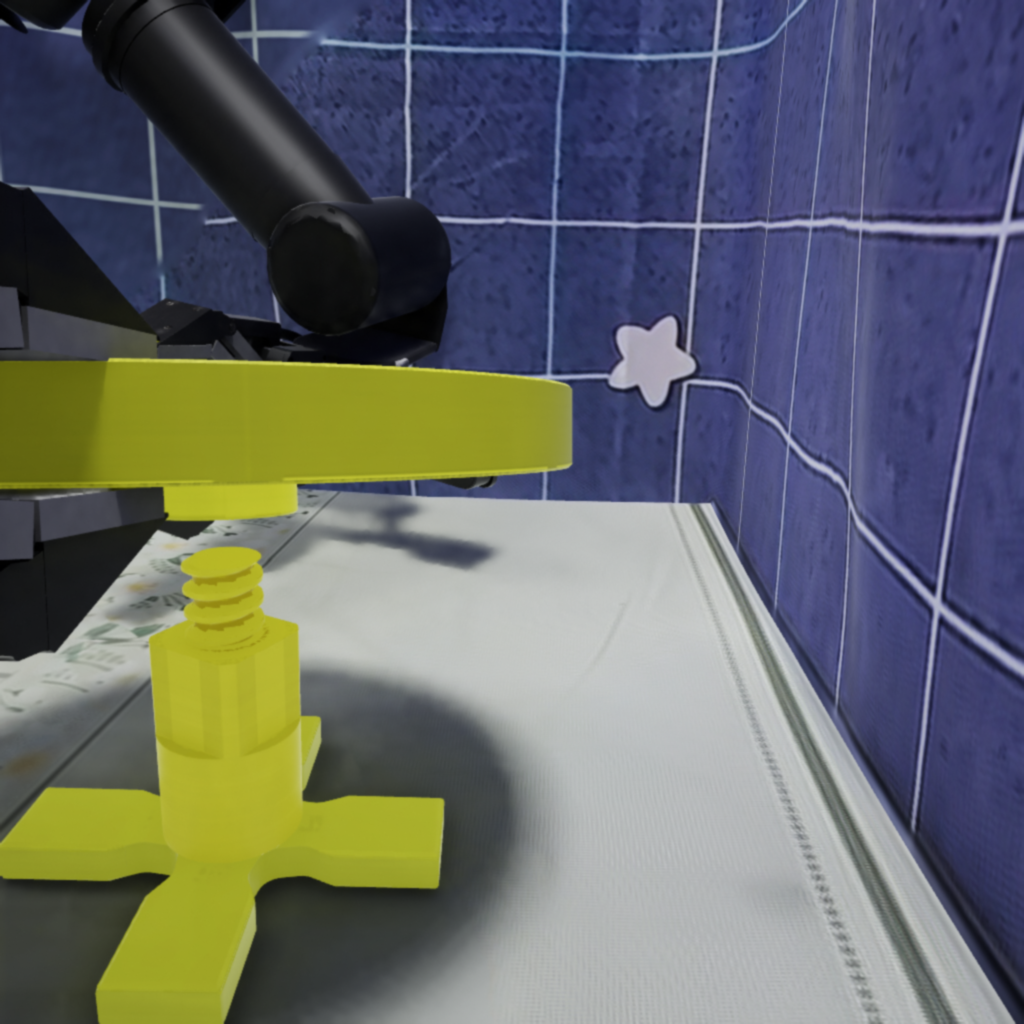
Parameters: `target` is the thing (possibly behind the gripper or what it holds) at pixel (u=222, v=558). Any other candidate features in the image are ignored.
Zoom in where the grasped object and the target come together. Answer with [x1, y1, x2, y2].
[70, 320, 350, 600]
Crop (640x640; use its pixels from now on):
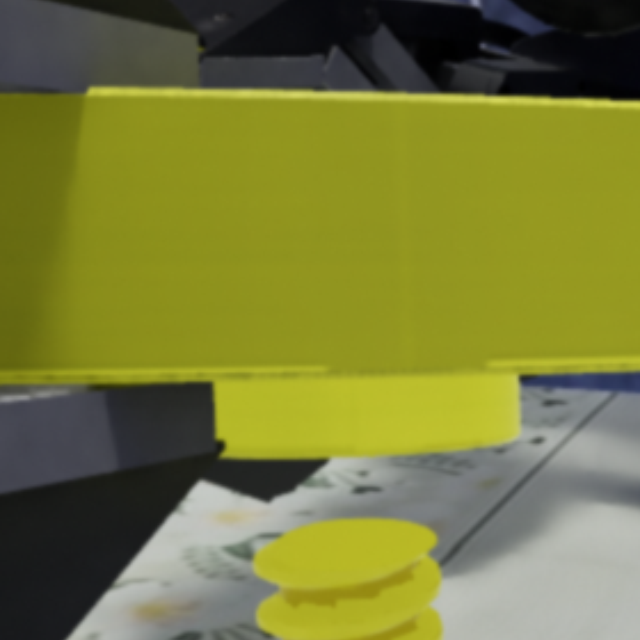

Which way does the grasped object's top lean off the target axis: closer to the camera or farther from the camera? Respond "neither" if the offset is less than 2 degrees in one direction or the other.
farther

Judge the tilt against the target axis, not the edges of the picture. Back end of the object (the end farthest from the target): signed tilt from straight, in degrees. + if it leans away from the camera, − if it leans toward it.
12°
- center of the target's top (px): (348, 544)
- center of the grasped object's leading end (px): (344, 442)
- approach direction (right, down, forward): [-0.05, 0.96, 0.28]
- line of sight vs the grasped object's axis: 85 degrees
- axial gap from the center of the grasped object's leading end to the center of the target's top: 13 mm
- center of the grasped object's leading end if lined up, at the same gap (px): (343, 442)
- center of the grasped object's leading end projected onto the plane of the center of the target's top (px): (349, 544)
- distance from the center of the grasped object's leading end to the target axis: 0 mm
